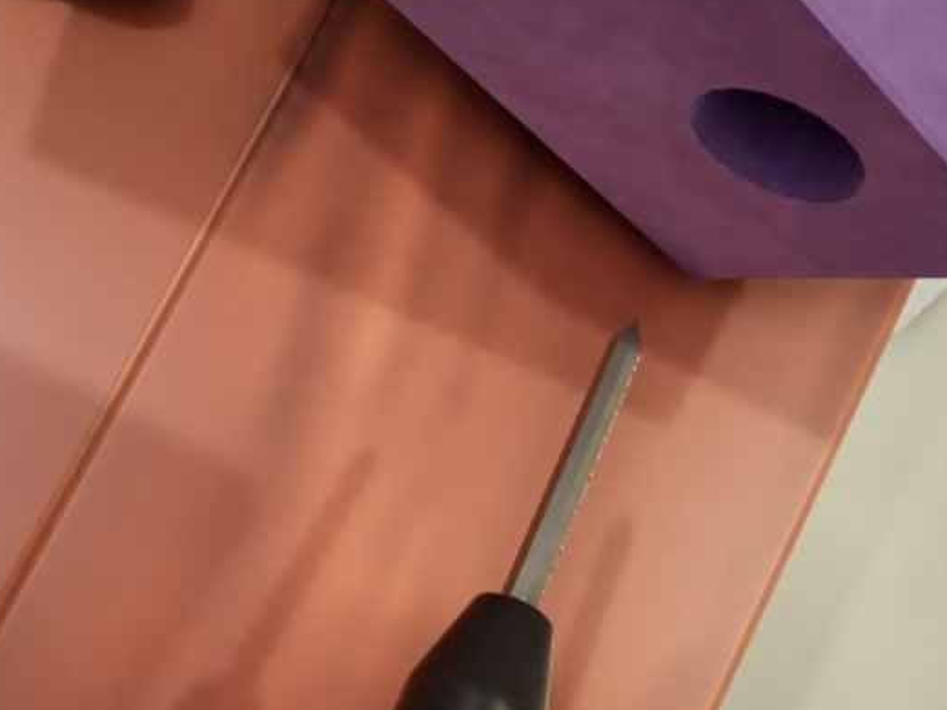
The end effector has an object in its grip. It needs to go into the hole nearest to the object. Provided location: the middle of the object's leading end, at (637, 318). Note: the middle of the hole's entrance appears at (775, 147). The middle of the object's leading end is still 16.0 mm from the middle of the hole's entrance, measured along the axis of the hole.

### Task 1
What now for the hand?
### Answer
Swing the object's rear end 5.1° to the left and 9.7° away from the viewer, pivoting on its leading end. Move the object 2.8 mm to the right. Then guide it straight in.
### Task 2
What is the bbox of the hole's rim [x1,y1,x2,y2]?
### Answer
[690, 88, 864, 202]
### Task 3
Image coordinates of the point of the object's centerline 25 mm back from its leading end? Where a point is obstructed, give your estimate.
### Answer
(500, 646)
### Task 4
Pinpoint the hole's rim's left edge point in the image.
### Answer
(690, 105)
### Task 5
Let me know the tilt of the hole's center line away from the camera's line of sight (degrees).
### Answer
63.0°
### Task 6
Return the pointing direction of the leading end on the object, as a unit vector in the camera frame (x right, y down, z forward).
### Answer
[0.40, -0.86, 0.32]
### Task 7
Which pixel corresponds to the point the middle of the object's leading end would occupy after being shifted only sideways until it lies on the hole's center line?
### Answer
(672, 342)
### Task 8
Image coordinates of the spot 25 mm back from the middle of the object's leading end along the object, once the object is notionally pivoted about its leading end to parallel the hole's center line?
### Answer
(463, 642)
